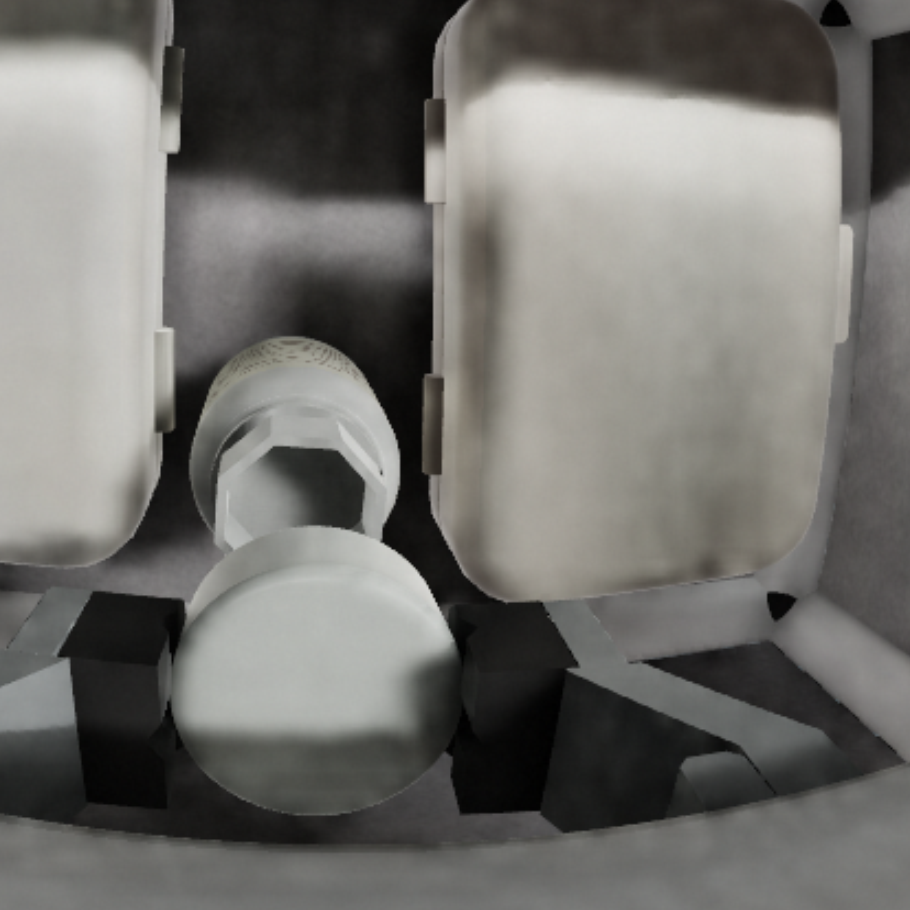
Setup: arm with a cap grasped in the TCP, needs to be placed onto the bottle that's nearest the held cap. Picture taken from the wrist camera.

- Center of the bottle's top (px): (300, 517)
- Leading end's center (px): (313, 645)
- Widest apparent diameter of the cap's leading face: 257 px
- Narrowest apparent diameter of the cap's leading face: 225 px
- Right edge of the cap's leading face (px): (441, 630)
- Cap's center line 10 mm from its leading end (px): (316, 685)
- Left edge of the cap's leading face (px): (185, 655)
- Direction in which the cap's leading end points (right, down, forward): [-0.07, 0.00, 1.00]
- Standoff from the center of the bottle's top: 20 mm
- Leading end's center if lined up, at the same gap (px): (307, 584)
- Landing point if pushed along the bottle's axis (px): (305, 570)
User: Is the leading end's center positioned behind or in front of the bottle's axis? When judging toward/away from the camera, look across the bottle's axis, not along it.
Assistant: Behind
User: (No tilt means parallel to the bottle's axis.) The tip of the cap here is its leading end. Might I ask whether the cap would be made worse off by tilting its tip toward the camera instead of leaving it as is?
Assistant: No
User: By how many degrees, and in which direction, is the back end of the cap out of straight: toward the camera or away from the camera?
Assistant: 6°, toward the camera
